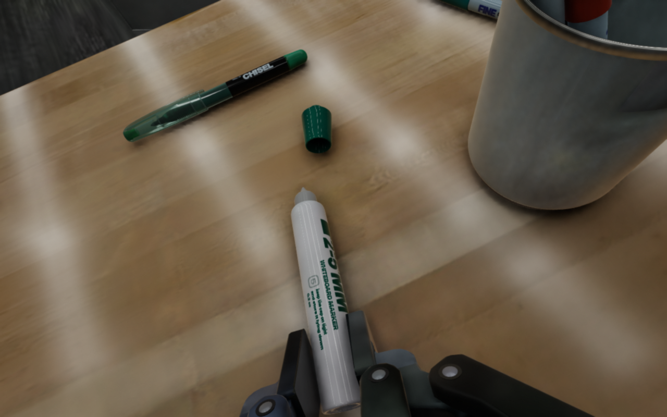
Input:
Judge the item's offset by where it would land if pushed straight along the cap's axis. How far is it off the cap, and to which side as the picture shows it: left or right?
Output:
10 mm to the left
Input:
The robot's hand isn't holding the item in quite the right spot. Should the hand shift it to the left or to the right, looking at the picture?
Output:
It should shift it to the right.
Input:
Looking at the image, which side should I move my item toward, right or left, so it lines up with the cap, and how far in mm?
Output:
Right, 10 mm
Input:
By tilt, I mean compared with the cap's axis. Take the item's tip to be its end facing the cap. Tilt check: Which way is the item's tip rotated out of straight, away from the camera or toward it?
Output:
The tip is rotated 9° away from the camera.
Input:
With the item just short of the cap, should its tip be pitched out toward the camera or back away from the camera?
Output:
Out toward the camera
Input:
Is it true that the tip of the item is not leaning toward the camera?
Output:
Yes
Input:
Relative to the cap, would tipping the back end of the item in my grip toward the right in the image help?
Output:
No
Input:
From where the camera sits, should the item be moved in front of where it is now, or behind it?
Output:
in front
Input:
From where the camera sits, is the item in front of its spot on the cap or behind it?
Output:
behind
